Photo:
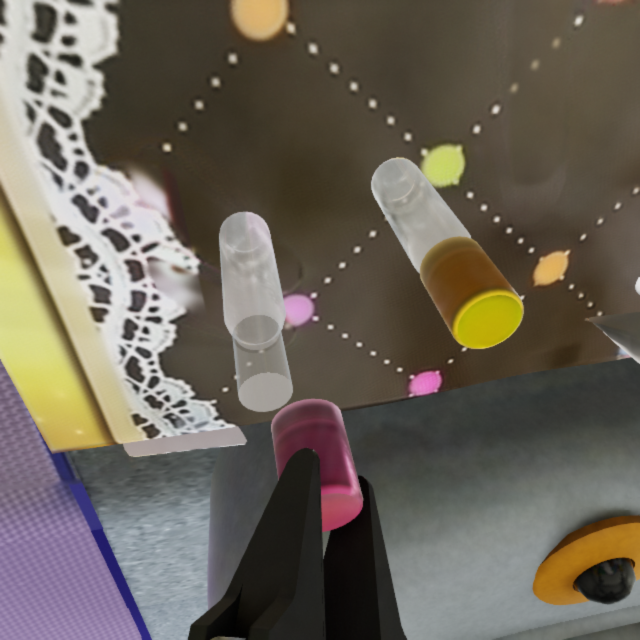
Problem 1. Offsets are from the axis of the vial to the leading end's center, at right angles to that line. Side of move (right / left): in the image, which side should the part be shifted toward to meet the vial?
Left
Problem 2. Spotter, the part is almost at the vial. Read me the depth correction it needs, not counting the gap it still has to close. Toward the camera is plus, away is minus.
+9.1 mm
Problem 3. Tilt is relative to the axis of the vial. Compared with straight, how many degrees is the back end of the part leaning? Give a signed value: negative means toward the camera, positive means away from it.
+4°
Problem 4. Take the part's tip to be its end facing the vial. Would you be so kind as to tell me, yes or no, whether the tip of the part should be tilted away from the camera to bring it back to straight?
Yes
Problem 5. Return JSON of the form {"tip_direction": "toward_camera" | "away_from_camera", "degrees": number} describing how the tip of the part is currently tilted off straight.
{"tip_direction": "toward_camera", "degrees": 4}
